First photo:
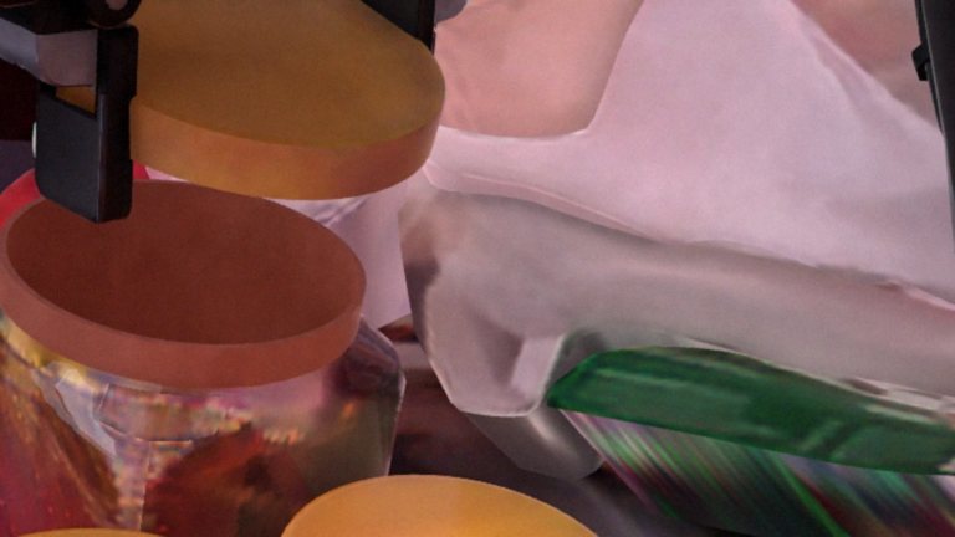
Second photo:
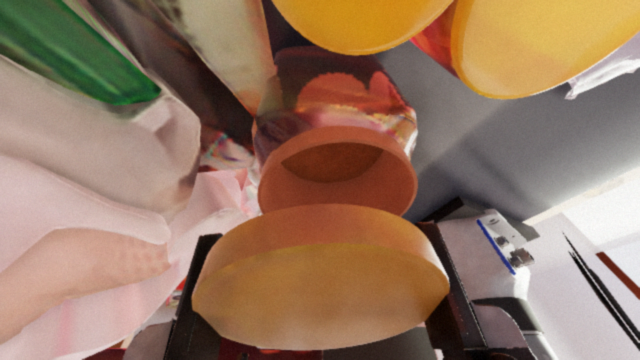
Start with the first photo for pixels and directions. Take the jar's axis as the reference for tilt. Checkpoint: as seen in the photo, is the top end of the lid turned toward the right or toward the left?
right

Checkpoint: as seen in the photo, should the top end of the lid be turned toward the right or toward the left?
left

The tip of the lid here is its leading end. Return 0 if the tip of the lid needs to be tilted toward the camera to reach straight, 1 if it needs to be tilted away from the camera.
0

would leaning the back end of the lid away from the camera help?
yes

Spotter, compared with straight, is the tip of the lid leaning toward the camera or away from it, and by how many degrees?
Away from the camera, 5.8°

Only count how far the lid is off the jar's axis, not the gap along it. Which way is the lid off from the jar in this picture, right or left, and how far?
Right, 6.5 mm

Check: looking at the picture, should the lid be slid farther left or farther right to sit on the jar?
Farther left

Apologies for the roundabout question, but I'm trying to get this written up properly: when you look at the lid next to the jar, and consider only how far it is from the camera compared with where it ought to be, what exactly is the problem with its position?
It's too far from the camera
